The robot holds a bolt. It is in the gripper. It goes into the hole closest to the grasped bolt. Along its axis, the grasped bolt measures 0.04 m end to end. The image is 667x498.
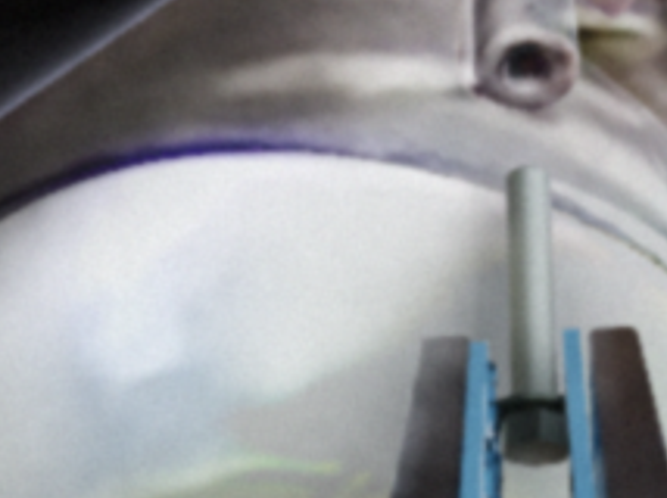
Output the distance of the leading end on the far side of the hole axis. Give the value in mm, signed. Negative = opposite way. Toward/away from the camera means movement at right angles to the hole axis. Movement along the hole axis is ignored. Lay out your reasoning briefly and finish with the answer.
Leading end at (527, 175), hole at (526, 71)
Gap along the axis ≈ 17.9 mm
Pushed straight in, it lands at (525, 89)
Its miss has a component of 17.4 px away from the camera
Scale that way ≈ 5.6 px/mm
Offset = 17.4 / 5.6 = 3.1 mm
=> +3.1
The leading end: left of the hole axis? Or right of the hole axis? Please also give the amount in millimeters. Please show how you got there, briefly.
Leading end at (527, 175), hole at (526, 71)
Gap along the axis ≈ 17.9 mm
Pushed straight in, it lands at (525, 89)
Its miss has a component of 1.6 px left
Scale that way ≈ 7.12 px/mm
Offset = 1.6 / 7.12 = 0.2 mm
=> 0.2 mm left
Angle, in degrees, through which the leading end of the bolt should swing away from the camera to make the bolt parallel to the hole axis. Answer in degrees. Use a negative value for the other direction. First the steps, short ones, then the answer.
If it were straight, the bolt would be seen about 43° from end-on
It's seen about 59° from end-on
Its rear end leans 59 - 43 = 16° away from the camera, so its leading end points toward the camera
=> +16
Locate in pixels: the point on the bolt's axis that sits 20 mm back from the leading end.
(532, 309)
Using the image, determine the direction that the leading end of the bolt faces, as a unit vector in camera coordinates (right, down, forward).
[-0.03, -0.91, 0.42]
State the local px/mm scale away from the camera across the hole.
5.7
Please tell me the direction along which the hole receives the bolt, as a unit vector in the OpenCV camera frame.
[-0.03, -0.75, 0.66]
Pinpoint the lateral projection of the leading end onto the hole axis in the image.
(529, 157)
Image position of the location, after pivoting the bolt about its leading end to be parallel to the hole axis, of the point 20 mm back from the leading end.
(531, 283)
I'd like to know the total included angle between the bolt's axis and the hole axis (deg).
17
